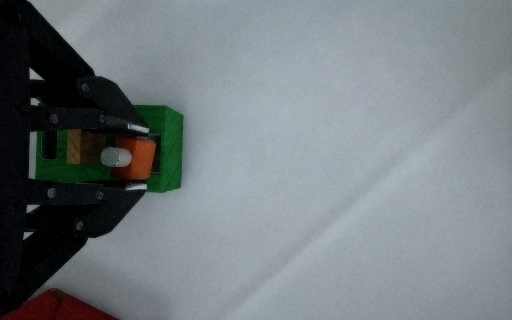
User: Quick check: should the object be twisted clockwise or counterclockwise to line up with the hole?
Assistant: counterclockwise

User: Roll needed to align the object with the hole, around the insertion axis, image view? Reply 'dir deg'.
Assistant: ccw 9.9

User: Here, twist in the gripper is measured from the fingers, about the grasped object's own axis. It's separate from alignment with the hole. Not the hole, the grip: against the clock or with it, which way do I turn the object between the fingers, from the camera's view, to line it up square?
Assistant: against

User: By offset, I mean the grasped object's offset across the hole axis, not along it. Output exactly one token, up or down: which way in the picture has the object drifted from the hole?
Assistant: down

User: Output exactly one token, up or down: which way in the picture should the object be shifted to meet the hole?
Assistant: up
